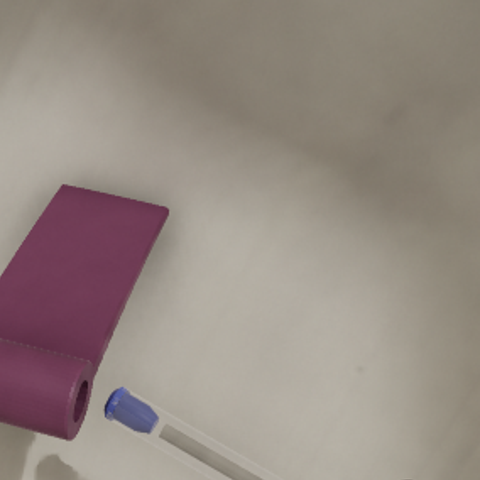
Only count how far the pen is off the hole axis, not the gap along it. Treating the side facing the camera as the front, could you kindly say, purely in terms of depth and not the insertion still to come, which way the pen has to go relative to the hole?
Toward the front
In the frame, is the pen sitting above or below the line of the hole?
Above
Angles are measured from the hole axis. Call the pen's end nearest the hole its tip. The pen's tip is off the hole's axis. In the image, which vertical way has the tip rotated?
Up
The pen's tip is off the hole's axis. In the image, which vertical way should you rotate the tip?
Down
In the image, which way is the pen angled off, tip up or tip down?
Tip up
